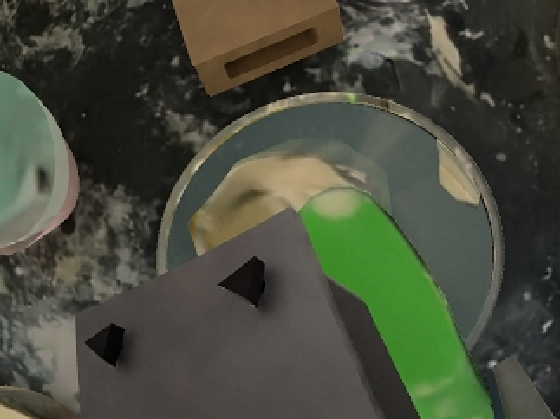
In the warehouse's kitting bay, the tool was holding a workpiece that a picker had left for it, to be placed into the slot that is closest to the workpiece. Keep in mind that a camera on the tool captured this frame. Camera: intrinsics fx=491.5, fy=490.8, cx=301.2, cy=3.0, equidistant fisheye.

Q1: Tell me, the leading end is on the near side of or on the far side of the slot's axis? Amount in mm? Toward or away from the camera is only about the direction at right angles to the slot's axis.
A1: 0.0 mm
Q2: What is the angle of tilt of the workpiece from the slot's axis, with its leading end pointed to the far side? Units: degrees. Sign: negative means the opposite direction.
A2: -9
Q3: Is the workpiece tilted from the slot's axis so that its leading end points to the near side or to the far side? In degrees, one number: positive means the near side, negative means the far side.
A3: +9
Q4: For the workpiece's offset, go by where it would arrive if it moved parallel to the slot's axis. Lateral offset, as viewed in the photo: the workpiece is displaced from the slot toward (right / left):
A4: Left
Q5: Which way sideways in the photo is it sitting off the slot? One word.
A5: left
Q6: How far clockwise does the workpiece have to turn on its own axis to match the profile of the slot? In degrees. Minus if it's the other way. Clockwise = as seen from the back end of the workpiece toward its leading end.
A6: -15
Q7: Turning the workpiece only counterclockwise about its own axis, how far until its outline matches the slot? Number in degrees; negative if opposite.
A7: +15
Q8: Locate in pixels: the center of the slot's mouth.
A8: x=272, y=53
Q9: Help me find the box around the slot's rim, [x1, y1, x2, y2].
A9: [222, 25, 319, 79]
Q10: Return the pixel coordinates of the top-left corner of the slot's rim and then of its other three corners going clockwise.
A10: x=222, y=64, x=315, y=25, x=319, y=42, x=229, y=79
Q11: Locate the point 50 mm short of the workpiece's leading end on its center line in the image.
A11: x=416, y=354
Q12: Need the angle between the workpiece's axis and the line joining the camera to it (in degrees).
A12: 73°
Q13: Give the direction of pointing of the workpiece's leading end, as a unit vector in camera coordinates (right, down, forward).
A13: [-0.42, -0.67, 0.61]
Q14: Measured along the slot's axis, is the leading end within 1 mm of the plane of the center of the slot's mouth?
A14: no
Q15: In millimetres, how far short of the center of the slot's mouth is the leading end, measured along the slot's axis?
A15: 53.6 mm
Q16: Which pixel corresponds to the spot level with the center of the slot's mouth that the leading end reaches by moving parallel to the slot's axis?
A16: x=259, y=59
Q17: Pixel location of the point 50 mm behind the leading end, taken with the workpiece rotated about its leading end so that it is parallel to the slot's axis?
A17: x=413, y=356
